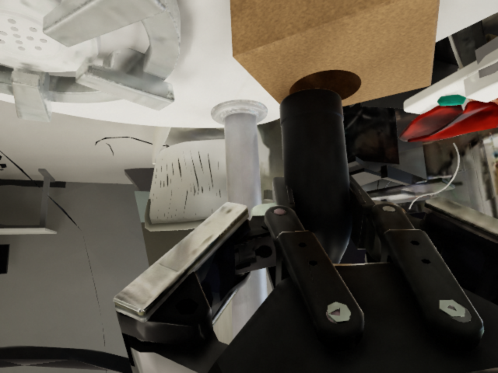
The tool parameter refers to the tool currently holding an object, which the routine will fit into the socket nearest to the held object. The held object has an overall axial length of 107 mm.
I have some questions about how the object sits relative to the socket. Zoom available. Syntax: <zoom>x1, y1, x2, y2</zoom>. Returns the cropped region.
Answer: <zoom>140, 10, 440, 310</zoom>
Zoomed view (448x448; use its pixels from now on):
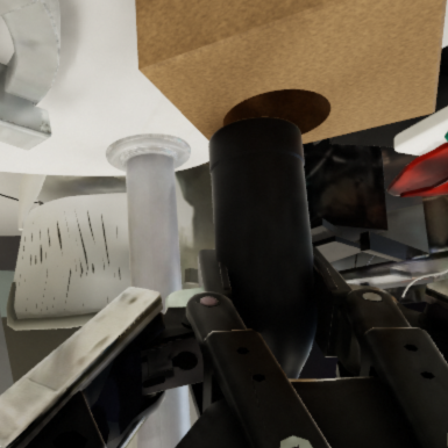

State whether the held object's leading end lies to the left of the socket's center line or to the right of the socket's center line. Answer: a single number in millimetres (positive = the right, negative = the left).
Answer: -7.7

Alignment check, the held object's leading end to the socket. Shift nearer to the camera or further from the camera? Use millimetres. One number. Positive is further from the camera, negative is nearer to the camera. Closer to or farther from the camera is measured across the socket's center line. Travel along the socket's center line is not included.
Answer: -9.5

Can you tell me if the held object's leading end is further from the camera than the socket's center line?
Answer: yes

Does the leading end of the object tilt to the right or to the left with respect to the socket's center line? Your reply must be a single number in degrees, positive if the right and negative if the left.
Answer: 1

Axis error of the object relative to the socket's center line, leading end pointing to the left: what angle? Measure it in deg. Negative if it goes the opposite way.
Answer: -1

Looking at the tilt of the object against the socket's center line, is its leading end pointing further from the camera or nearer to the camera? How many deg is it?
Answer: 0°

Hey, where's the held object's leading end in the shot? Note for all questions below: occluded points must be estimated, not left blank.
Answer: [253, 136]

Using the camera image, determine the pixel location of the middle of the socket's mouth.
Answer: [275, 118]

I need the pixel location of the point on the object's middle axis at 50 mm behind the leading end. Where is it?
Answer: [264, 278]

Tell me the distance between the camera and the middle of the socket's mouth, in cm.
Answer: 16.8 cm

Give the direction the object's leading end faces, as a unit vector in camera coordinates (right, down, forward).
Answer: [-0.03, -0.98, 0.19]

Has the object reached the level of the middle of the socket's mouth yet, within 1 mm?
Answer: yes

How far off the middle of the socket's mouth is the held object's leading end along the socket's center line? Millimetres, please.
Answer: 0.7 mm

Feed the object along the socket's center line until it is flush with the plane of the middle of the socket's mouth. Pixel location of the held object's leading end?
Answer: [253, 134]

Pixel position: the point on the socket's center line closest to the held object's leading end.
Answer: [275, 120]
